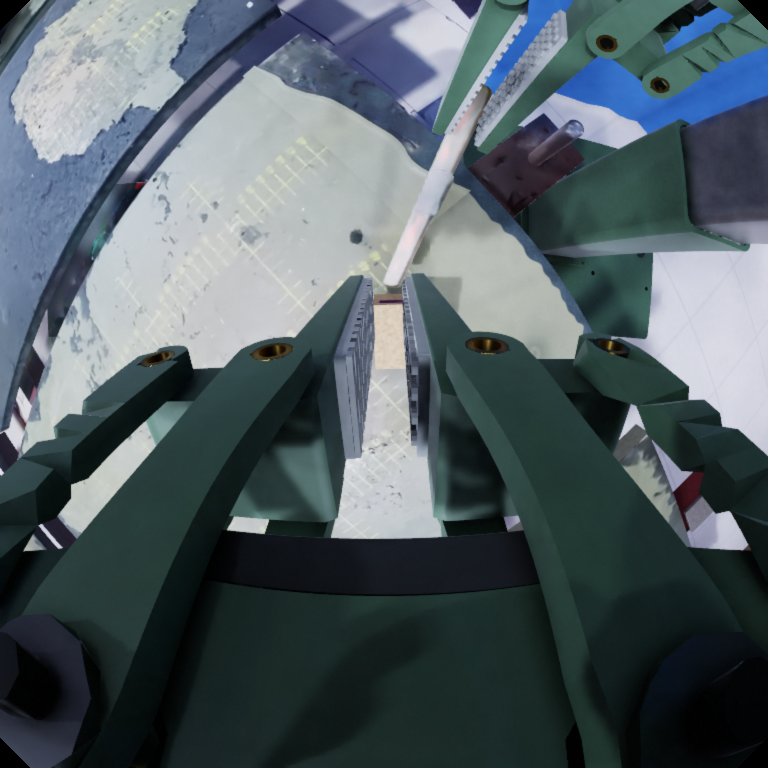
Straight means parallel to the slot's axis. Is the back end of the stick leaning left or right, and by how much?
Right, 19°
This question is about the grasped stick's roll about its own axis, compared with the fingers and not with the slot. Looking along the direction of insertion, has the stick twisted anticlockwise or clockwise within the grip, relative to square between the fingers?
anticlockwise
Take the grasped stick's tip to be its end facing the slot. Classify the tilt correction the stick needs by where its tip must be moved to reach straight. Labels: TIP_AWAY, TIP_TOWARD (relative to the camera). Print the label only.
TIP_TOWARD
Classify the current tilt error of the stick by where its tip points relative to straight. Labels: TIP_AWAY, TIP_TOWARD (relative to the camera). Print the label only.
TIP_AWAY
